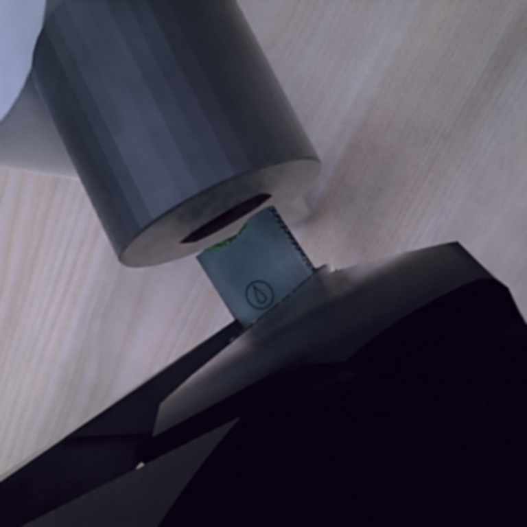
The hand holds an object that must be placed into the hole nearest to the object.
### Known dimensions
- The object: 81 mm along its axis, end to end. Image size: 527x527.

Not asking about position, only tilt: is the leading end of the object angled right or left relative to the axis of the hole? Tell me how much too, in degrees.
left, 6°

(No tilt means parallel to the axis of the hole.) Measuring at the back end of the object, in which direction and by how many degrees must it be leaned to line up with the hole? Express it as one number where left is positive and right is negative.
+6°

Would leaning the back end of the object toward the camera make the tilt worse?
No

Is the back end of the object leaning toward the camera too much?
No

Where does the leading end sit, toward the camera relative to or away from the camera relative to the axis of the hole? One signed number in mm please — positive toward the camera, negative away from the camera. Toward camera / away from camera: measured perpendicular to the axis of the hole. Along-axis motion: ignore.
-1
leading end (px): (234, 231)
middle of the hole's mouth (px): (225, 219)
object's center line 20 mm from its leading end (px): (276, 296)
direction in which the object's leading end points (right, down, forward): [-0.54, -0.84, 0.01]
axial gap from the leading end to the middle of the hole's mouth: 4 mm
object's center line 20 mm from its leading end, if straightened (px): (269, 300)
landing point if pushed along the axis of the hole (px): (228, 219)
